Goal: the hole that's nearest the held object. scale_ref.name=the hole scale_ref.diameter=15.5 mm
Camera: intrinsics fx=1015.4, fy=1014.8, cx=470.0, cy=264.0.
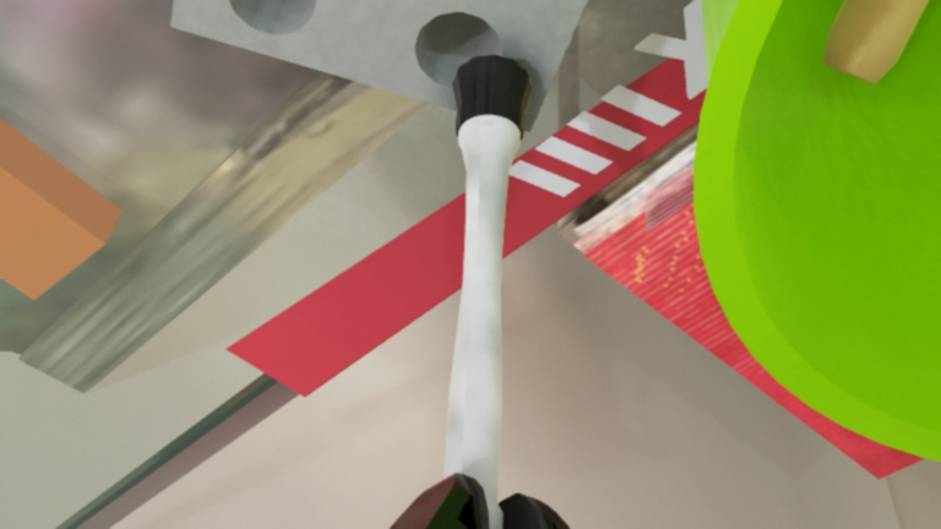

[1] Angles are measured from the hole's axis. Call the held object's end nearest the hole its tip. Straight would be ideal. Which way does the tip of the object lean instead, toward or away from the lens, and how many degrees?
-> Toward the lens, 14°

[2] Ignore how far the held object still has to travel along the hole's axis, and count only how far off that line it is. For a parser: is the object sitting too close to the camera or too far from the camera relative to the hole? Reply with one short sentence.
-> It is too far from the camera.

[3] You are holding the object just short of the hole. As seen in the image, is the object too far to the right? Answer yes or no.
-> Yes

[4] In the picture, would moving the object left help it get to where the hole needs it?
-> Yes

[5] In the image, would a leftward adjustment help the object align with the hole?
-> Yes
